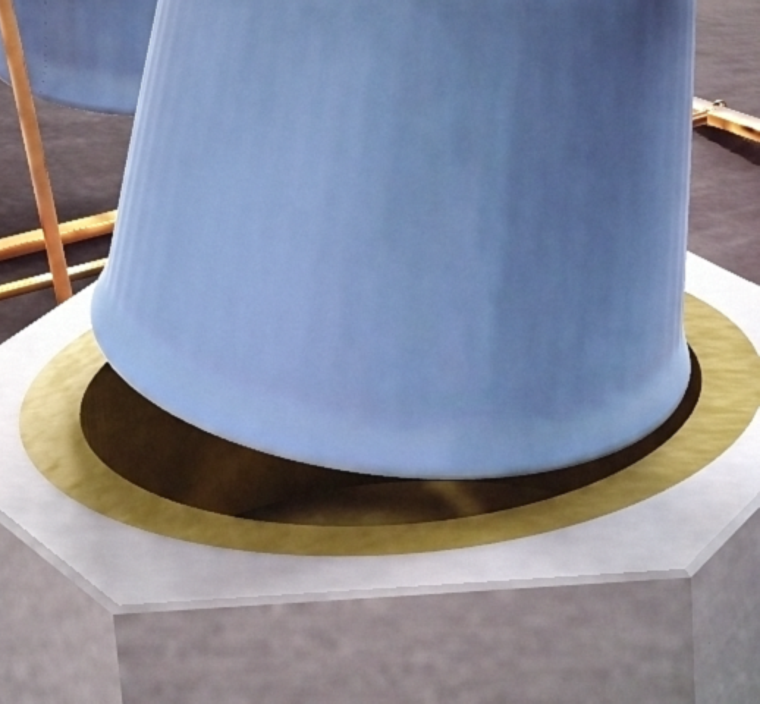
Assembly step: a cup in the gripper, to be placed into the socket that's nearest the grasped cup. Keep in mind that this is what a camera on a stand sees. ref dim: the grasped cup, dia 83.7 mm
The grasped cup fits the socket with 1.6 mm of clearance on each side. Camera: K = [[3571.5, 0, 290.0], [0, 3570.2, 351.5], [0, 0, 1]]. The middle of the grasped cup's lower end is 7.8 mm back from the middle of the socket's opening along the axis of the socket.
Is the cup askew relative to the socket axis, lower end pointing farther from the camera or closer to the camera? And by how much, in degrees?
3° farther
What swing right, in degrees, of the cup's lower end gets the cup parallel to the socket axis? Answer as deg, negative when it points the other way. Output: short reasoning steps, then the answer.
Lower end at (389, 336)
30 mm back along its center line: (413, 138)
If it were straight, that would be at (376, 134)
The difference has a component of 36.6 px right
At about 7.38 px/mm, that's 36.6 / 7.38 = 5.0 mm
Its top leans asin(5.0 / 30) = 10° that way, so its lower end points left
Answer: 10
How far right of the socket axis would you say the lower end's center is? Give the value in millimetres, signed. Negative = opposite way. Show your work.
Lower end at (389, 336), socket at (389, 387)
Gap along the axis ≈ 7.8 mm
Pushed straight in, it lands at (393, 387)
Its miss has a component of 3.8 px right
Scale that way ≈ 7.15 px/mm
Offset = 3.8 / 7.15 = 0.5 mm
Answer: 0.5
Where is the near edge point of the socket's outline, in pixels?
(398, 524)
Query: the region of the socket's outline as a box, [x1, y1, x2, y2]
[80, 269, 700, 525]
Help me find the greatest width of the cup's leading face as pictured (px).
602
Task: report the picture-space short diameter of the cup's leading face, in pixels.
263
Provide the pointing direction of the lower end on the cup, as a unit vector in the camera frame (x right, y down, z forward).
[-0.09, 0.89, 0.44]
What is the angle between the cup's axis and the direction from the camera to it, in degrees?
64
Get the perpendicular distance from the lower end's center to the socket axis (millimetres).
0.5
